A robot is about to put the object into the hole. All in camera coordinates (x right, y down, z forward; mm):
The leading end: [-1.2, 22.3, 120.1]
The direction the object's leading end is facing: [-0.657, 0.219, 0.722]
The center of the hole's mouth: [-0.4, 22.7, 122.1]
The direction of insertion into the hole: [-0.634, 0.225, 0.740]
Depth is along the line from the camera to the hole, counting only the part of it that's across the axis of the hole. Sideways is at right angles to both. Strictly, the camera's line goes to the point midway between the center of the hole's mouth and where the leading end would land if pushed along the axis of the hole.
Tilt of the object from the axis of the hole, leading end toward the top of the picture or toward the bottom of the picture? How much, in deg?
0°

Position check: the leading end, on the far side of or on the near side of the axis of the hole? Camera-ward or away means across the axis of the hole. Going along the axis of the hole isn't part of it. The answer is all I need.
Near side

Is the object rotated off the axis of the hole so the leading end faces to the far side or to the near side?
Near side
